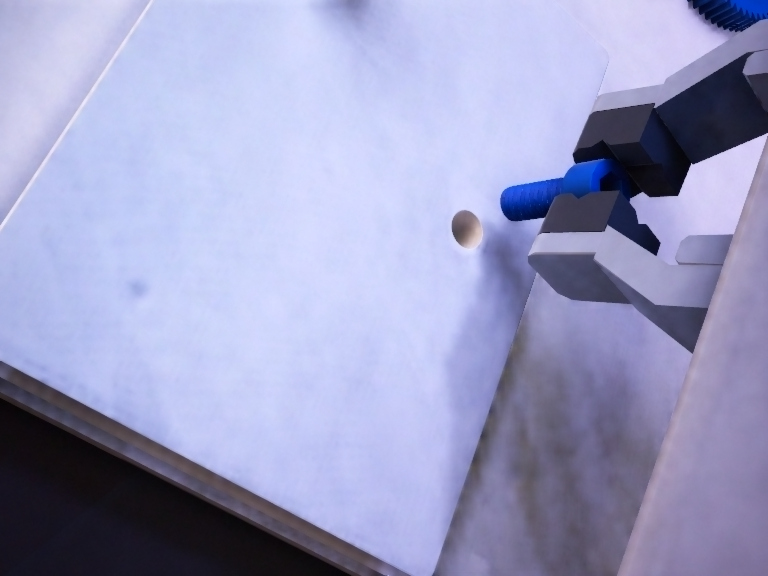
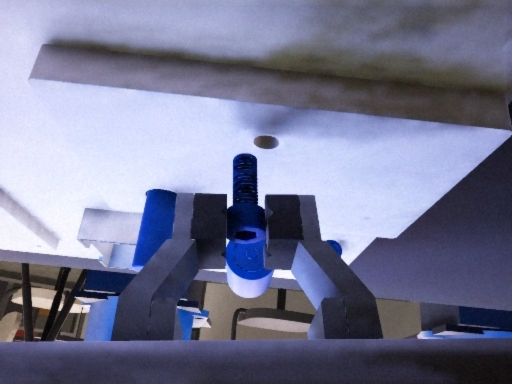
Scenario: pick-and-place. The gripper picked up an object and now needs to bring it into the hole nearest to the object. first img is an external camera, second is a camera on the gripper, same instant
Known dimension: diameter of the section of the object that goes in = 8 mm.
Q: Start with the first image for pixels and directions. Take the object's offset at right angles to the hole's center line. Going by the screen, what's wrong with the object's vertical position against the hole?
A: It's high
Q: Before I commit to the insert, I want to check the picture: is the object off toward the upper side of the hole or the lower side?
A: It's off toward the upper side in the picture.
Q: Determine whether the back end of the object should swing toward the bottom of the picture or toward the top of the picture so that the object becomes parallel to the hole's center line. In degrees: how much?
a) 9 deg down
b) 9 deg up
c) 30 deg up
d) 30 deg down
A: b
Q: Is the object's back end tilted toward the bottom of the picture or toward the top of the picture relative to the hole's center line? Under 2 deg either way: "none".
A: down
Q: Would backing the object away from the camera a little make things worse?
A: Yes
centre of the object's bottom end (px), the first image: (512, 203)
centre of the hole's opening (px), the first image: (467, 229)
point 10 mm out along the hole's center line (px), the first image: (495, 219)
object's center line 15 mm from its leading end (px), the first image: (563, 196)
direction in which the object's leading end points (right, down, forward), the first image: [-0.59, 0.03, 0.81]
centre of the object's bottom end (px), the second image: (244, 159)
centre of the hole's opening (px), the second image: (266, 142)
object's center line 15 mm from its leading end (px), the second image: (245, 198)
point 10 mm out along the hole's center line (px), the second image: (264, 167)
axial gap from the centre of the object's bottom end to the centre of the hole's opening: 9.2 mm
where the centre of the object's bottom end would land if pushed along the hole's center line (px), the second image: (247, 135)
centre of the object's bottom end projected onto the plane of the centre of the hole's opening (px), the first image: (486, 213)
